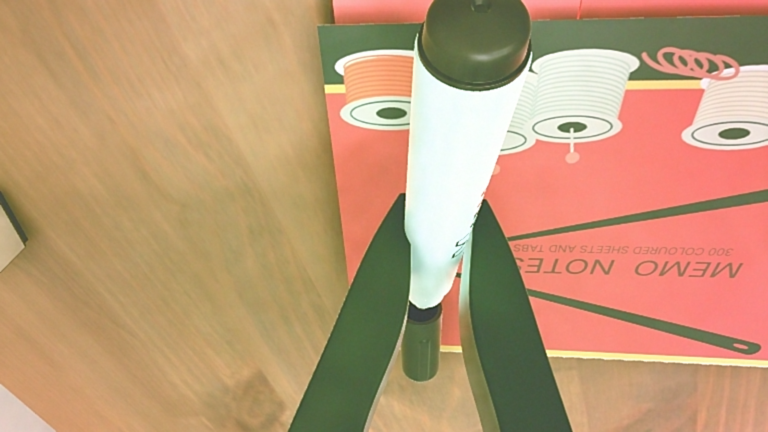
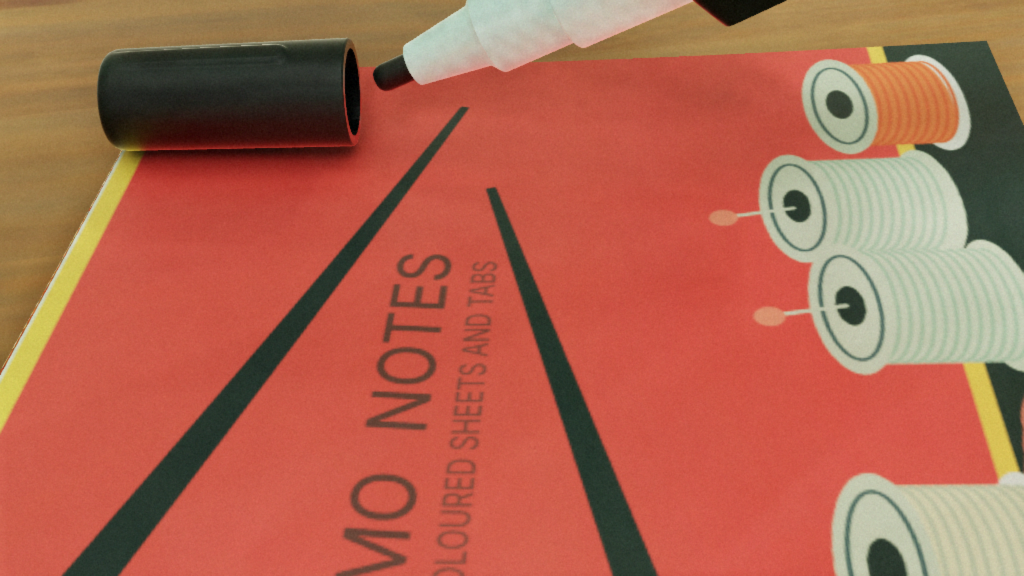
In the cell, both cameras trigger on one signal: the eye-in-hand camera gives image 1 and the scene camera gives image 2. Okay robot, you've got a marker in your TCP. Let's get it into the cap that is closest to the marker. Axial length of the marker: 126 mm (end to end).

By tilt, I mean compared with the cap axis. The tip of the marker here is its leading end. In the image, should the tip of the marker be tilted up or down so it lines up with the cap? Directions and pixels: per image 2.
up

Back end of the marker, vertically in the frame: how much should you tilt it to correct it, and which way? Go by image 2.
20°, down

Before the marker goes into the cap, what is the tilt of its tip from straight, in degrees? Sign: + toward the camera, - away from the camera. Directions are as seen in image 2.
-15°

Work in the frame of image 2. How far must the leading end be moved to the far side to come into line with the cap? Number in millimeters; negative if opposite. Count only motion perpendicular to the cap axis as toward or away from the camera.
1

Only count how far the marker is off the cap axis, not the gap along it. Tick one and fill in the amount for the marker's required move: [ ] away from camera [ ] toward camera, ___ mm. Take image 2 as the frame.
Away from camera, 1 mm
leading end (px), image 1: (421, 304)
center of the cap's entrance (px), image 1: (420, 307)
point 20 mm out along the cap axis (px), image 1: (420, 266)
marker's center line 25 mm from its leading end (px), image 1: (426, 280)
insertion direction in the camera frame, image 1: [0.04, 0.77, 0.64]
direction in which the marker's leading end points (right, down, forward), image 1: [0.01, 0.43, 0.90]
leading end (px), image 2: (377, 81)
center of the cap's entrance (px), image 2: (352, 92)
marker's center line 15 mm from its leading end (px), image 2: (470, 39)
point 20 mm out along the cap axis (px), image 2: (494, 87)
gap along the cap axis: 4 mm
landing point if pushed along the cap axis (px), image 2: (350, 82)
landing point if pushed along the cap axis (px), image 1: (421, 312)
